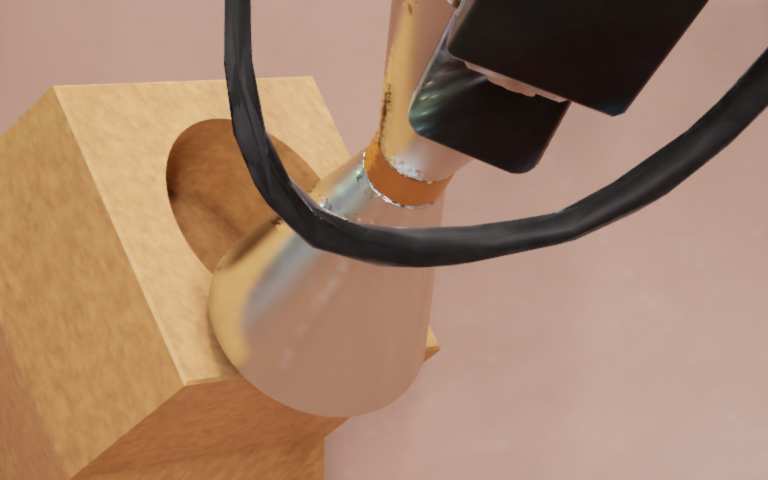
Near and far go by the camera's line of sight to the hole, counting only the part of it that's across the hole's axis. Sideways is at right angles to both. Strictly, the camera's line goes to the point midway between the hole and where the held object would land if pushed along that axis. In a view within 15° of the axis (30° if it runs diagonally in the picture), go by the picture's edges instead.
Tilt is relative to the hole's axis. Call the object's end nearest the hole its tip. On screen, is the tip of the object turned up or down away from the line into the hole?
down
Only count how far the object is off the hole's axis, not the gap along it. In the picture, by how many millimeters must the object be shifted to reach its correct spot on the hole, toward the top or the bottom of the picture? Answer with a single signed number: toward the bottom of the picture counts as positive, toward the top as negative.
-22.4 mm
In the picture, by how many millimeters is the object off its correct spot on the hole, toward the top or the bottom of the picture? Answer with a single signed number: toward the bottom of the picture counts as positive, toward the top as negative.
+22.4 mm
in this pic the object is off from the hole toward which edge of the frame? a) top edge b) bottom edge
b
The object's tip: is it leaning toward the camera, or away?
away
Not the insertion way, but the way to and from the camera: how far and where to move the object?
17.3 mm farther from the camera
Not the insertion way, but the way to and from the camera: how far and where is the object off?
17.3 mm too close to the camera
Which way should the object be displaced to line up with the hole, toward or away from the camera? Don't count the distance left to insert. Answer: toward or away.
away
